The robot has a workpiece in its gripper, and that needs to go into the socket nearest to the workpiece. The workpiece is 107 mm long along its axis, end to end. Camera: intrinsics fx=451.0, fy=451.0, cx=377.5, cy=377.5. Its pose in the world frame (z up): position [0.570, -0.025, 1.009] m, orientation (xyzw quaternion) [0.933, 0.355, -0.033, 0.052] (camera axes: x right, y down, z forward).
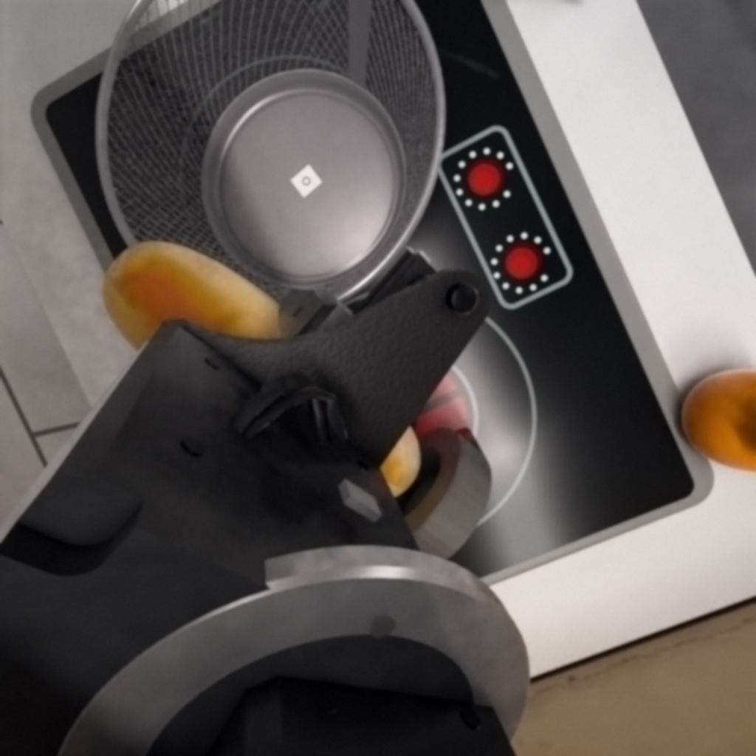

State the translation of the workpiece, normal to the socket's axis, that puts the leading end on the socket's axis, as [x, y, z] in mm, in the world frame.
[0.0, -0.4, 0.0]
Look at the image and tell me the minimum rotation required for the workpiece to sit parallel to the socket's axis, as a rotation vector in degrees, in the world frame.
[0, -1, 0]
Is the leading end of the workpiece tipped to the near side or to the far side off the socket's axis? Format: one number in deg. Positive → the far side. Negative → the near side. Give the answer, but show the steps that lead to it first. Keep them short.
If it were straight, the workpiece would be seen about 64° from end-on
It's seen about 63° from end-on
Its tail end leans 64 - 63 = 1° to the near side, so its leading end points to the far side
Answer: 1
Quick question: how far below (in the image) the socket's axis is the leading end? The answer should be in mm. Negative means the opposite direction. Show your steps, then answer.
Leading end at (407, 479), socket at (409, 482)
Gap along the axis ≈ 1.4 mm
Pushed straight in, it lands at (410, 482)
Its miss has a component of 1.2 px toward the top of the picture
Scale that way ≈ 3.01 px/mm
Offset = 1.2 / 3.01 = 0.4 mm
Answer: -0.4
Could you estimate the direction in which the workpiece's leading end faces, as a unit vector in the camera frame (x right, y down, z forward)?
[0.74, 0.61, 0.28]
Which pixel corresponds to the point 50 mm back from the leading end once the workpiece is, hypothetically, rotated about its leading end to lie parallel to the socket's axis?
(288, 388)
